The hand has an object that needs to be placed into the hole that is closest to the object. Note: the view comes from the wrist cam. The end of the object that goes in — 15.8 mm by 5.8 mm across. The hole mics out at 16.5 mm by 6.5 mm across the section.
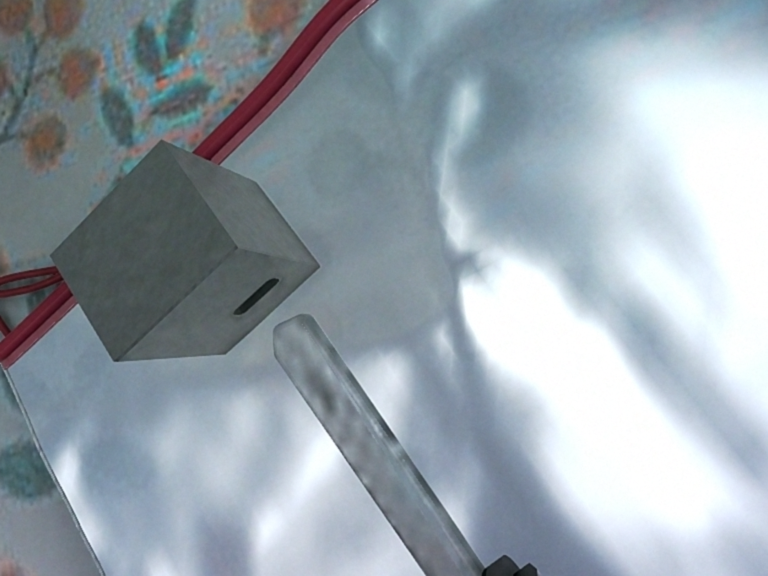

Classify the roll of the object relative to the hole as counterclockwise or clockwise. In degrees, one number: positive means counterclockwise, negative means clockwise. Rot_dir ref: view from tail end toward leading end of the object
6
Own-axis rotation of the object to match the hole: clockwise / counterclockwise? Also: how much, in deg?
Clockwise, 6°
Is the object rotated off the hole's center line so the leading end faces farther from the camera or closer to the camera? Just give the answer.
Closer
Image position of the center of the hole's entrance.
(256, 296)
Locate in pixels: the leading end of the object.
(282, 321)
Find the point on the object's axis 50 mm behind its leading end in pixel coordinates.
(385, 470)
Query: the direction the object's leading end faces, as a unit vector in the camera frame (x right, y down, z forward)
[-0.59, -0.78, 0.23]
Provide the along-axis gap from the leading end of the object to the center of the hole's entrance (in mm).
11.3 mm
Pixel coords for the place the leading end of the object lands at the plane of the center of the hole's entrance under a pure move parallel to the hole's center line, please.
(260, 291)
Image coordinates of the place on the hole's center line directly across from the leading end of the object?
(277, 327)
